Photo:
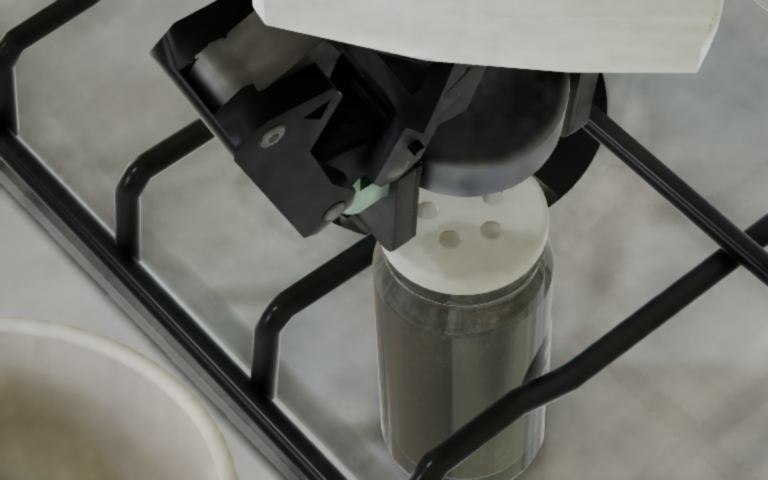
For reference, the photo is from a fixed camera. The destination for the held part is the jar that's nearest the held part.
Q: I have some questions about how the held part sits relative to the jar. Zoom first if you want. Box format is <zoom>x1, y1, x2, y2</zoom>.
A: <zoom>300, 0, 680, 380</zoom>
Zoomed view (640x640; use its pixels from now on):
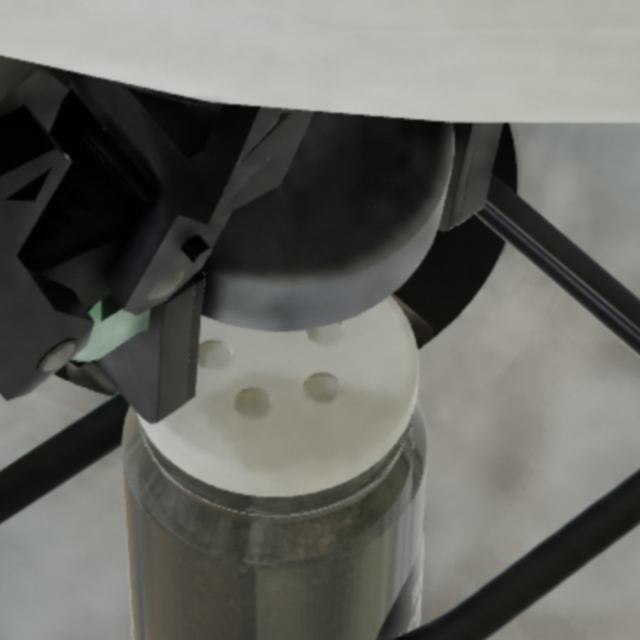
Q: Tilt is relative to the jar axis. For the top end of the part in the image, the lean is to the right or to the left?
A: right
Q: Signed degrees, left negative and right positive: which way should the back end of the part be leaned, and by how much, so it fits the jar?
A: -4°
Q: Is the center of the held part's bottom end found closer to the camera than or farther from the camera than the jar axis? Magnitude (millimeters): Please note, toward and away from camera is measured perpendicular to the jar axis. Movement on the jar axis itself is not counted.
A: farther, 0.3 mm
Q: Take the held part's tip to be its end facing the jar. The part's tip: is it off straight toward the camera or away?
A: Away, by 9°.
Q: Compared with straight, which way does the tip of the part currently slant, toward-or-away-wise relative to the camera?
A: Away from the camera
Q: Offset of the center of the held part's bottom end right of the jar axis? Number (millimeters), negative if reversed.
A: 0.2
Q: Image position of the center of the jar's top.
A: [274, 356]
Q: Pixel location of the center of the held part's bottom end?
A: [274, 184]
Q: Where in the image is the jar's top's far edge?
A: [273, 242]
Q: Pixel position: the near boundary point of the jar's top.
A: [275, 475]
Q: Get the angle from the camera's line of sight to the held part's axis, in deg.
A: 30 deg
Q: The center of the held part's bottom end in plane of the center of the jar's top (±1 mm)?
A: no
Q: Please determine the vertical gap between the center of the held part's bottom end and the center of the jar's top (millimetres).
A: 36.5 mm
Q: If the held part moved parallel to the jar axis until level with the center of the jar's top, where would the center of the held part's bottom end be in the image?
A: [275, 354]
